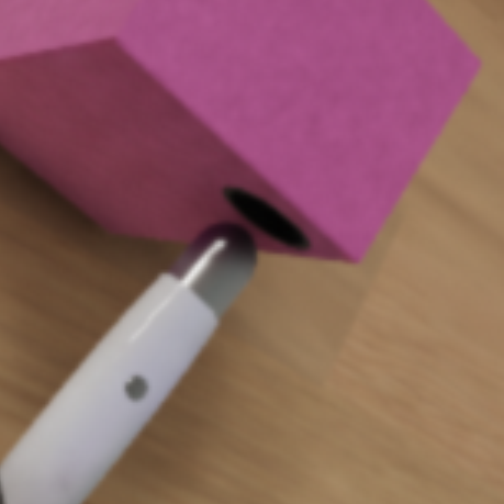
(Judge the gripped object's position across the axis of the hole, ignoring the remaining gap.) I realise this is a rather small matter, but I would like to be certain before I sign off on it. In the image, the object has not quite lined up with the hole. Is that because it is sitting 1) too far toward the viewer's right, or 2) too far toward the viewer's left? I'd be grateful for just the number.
2
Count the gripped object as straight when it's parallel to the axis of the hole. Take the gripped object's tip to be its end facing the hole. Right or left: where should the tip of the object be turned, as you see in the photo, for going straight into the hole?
left
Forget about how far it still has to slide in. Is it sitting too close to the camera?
No
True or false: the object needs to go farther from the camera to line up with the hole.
False
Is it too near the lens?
No
